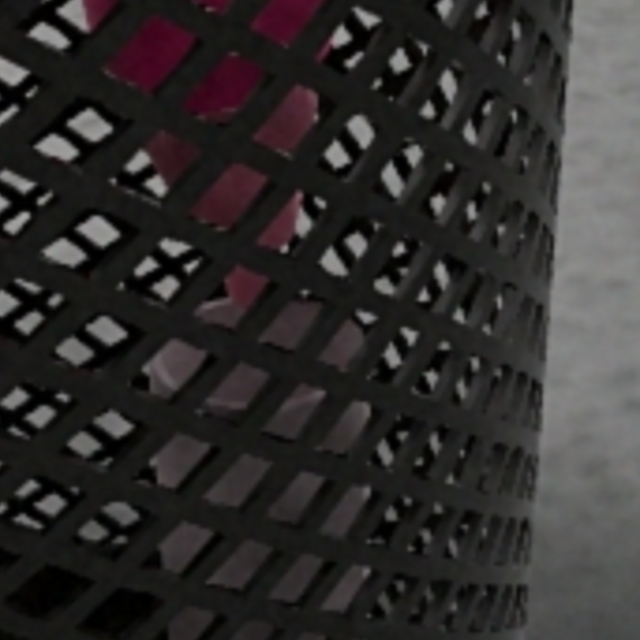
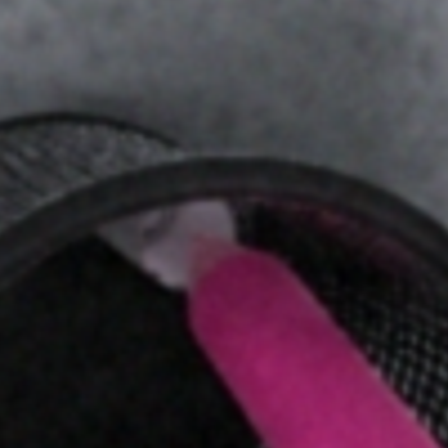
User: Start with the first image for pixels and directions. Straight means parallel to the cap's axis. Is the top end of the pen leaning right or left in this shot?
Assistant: Left.
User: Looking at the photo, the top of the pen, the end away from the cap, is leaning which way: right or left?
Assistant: left
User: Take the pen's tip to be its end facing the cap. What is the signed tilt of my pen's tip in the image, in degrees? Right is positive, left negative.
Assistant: 6°
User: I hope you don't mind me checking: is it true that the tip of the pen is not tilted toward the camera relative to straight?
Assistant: Yes
